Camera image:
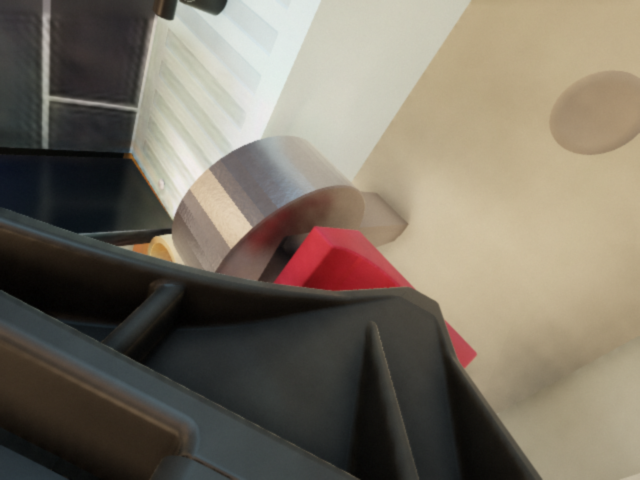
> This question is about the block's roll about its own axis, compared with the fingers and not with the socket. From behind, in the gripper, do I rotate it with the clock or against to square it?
against
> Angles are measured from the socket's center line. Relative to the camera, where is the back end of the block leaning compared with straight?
Toward the camera
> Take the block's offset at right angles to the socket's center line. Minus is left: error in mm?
6.9 mm
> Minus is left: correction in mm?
-6.9 mm
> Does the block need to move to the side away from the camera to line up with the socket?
Yes
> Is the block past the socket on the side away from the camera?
No
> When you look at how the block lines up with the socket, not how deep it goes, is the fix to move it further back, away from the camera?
Yes
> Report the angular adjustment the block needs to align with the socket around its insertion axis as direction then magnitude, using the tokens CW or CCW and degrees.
CCW 9
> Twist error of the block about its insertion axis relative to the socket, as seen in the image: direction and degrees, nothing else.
clockwise 9°
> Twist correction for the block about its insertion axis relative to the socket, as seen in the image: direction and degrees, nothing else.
counterclockwise 9°
